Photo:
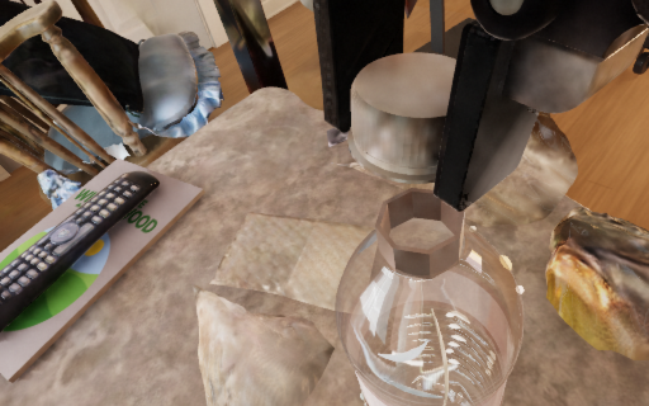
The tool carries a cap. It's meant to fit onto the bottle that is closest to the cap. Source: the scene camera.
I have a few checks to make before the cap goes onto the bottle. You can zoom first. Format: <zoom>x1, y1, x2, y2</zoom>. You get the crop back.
<zoom>210, 70, 490, 350</zoom>
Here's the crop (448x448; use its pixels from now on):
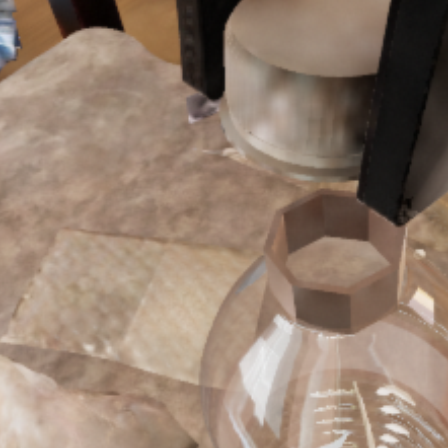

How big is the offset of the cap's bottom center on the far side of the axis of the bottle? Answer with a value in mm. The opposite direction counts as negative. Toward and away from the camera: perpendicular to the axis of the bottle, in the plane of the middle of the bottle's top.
2.8

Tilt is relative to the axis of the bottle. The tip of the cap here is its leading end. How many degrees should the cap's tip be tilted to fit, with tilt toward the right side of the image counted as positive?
8°

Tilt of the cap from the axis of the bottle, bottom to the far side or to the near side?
near side

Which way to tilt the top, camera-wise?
Toward the camera.

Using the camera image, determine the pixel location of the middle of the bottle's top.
[334, 237]

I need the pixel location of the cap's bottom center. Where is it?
[322, 113]

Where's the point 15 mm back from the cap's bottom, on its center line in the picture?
[331, 23]

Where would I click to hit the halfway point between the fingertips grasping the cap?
[325, 122]

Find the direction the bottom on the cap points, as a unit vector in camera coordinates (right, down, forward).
[0.06, 0.70, 0.71]

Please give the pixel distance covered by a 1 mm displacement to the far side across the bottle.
4.4

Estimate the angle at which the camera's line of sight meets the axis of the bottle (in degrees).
41°

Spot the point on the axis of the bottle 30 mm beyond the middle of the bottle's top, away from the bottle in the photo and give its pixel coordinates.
[325, 98]

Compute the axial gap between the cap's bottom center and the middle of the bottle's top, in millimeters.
25.1 mm

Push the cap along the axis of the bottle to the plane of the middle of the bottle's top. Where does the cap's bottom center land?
[329, 225]

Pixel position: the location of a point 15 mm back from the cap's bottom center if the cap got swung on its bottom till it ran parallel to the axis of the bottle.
[316, 26]

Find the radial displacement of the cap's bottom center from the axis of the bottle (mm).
2.8 mm
